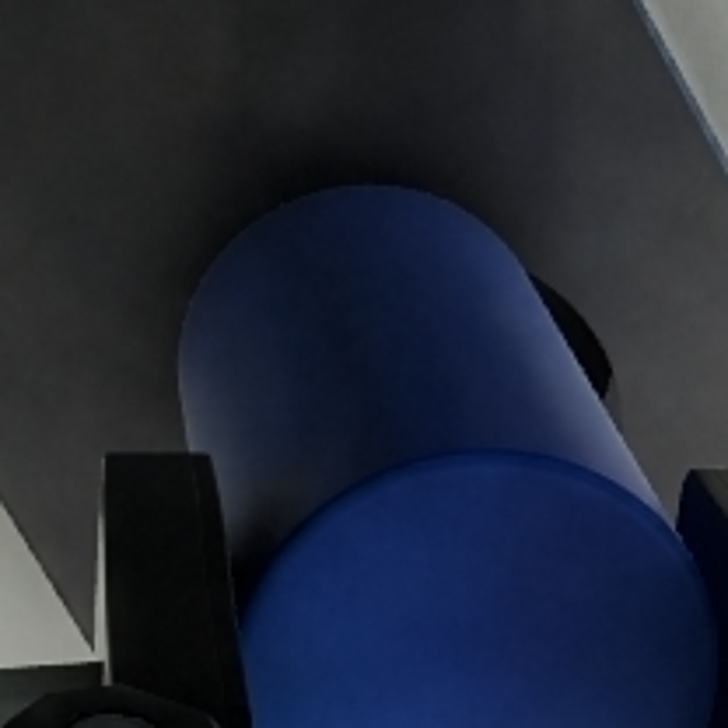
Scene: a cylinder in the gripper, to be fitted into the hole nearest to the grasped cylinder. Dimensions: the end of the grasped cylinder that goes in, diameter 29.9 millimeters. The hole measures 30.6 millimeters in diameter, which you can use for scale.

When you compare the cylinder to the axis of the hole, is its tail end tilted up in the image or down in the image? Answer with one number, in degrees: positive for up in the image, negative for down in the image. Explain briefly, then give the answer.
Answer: Leading end at [360, 360]
50 mm back along its center line: [448, 620]
If it were straight, that would be at [304, 547]
The difference has a component of 70.7 px down in the image
At about 14.97 px/mm, that's 70.7 / 14.97 = 4.7 mm
Its tail end leans asin(4.7 / 50) = 5° that way, so its leading end points up in the image
Final answer: -5
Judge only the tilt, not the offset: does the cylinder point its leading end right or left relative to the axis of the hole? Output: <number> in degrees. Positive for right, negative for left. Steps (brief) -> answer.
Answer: Leading end at [360, 360]
50 mm back along its center line: [448, 620]
If it were straight, that would be at [304, 547]
The difference has a component of 144.7 px right
At about 15.85 px/mm, that's 144.7 / 15.85 = 9.1 mm
Its tail end leans asin(9.1 / 50) = 10° that way, so its leading end points left
Final answer: -10
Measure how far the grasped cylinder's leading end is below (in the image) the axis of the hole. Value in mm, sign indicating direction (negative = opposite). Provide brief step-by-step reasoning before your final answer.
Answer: Leading end at [360, 360], hole at [434, 431]
Gap along the axis ≈ 3.1 mm
Pushed straight in, it lands at [363, 352]
Its miss has a component of 76.5 px up in the image
Scale that way ≈ 11.78 px/mm
Offset = 76.5 / 11.78 = 6.5 mm
Final answer: -6.5
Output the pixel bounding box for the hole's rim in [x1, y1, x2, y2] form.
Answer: [250, 249, 623, 606]
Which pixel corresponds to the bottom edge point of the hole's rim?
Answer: [428, 606]
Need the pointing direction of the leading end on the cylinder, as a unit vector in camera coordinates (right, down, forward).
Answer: [-0.02, -0.38, 0.93]
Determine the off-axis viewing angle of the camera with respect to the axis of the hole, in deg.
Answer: 15°
